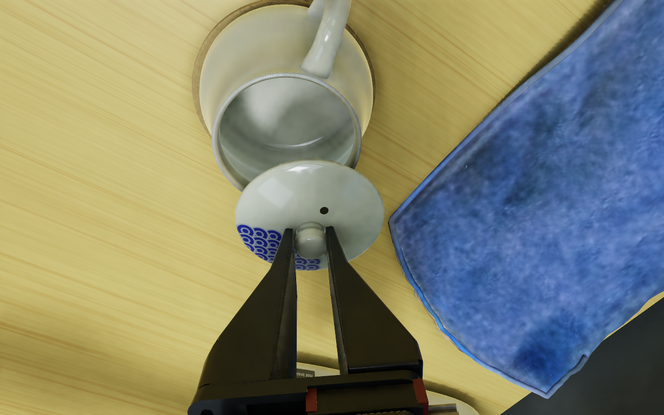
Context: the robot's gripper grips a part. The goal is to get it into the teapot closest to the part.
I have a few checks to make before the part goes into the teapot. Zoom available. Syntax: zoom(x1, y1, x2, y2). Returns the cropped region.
zoom(140, 25, 530, 415)
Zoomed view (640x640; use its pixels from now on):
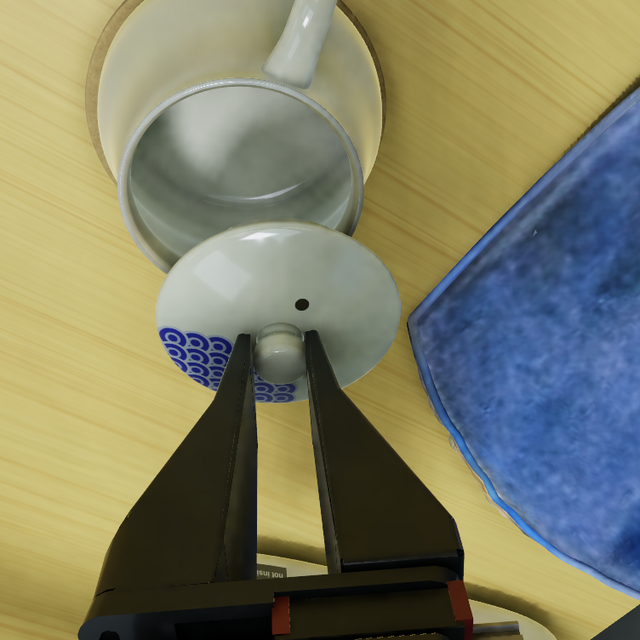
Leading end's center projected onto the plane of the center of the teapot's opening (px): [277, 285]
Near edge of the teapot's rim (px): [236, 86]
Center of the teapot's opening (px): [242, 197]
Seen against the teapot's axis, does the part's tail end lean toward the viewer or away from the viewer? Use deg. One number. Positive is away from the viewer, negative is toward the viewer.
6
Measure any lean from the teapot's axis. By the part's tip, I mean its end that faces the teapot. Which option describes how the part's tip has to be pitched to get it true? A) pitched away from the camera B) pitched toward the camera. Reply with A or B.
A
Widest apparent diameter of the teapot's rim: 231 px
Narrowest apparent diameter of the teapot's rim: 203 px
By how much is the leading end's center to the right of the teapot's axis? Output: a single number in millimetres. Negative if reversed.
8
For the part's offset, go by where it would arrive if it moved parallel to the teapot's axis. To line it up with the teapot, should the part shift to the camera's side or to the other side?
the camera's side
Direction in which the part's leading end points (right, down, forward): [-0.06, -0.66, 0.75]
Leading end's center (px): [278, 292]
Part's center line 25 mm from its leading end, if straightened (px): [281, 351]
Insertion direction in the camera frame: [-0.07, -0.58, 0.81]
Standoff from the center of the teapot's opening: 4 mm
